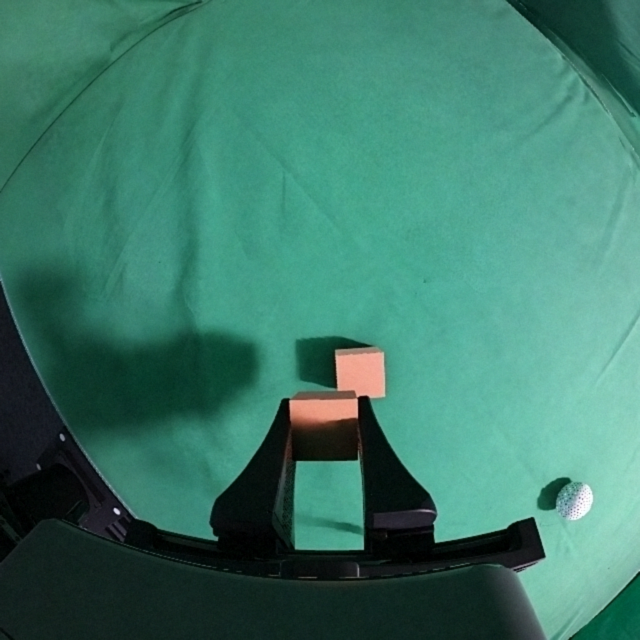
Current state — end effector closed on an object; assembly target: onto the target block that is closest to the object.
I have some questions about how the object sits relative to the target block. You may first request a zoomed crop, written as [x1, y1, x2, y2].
[240, 290, 420, 470]
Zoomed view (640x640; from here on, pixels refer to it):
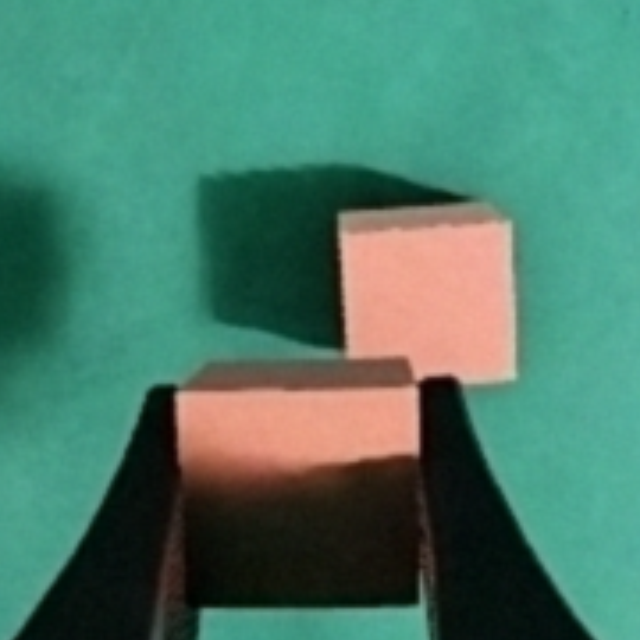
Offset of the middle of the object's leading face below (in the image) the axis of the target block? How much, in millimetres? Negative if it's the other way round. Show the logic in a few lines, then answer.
Leading end at (310, 453), target block at (429, 308)
Gap along the axis ≈ 33.1 mm
Pushed straight on, it lands at (313, 392)
Its miss has a component of 83.6 px down in the image
Scale that way ≈ 5.34 px/mm
Offset = 83.6 / 5.34 = 15.7 mm
Answer: 15.7
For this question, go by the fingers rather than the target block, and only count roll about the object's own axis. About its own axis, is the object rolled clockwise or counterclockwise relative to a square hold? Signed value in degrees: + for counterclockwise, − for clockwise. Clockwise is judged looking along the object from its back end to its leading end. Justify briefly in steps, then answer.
Across its leading end, its midline runs from (210, 454) to (410, 450)
Square in the fingers, that would run from (210, 456) to (410, 449)
So it's rolled about 1° clockwise
Answer: -1
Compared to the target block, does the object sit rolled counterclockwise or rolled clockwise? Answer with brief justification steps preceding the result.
Across its leading end, its midline runs from (210, 454) to (410, 450)
Matched to the target block, that would run from (210, 457) to (410, 447)
So it's rolled about 2° clockwise
Answer: Clockwise
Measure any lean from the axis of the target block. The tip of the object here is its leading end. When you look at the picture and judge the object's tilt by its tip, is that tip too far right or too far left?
The tip is too far right.
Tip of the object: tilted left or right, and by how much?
Right by 2°
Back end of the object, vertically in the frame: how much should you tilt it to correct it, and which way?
7°, down
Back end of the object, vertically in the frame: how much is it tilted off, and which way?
7°, up
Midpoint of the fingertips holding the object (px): (305, 425)
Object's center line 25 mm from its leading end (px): (300, 493)
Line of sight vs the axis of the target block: 13°
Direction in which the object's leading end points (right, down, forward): [0.07, 0.09, 0.99]
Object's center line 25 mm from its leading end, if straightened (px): (306, 516)
